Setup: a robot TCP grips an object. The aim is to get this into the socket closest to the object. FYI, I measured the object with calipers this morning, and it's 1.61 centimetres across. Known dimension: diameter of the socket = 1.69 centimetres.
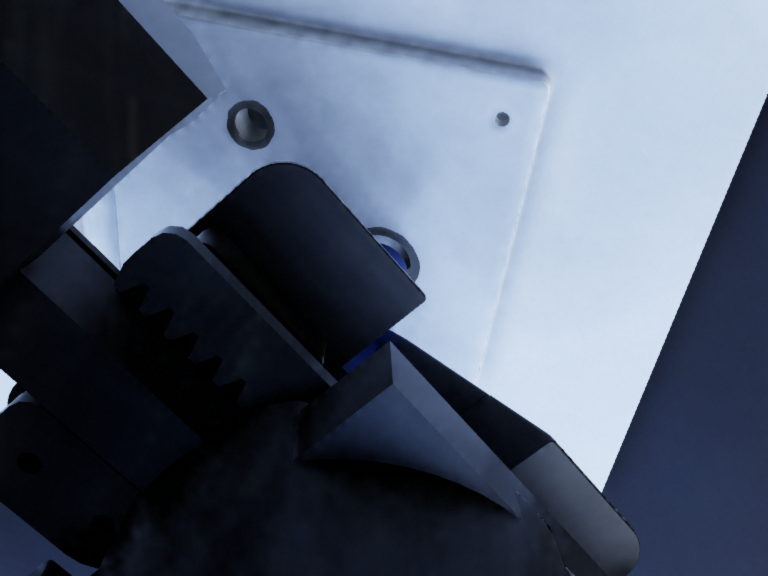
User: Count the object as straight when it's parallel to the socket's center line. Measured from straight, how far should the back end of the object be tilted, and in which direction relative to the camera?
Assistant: 3°, toward the camera

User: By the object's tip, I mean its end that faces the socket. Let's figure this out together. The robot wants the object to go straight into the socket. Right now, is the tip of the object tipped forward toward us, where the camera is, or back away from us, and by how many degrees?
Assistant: Forward toward us, 3 degrees.
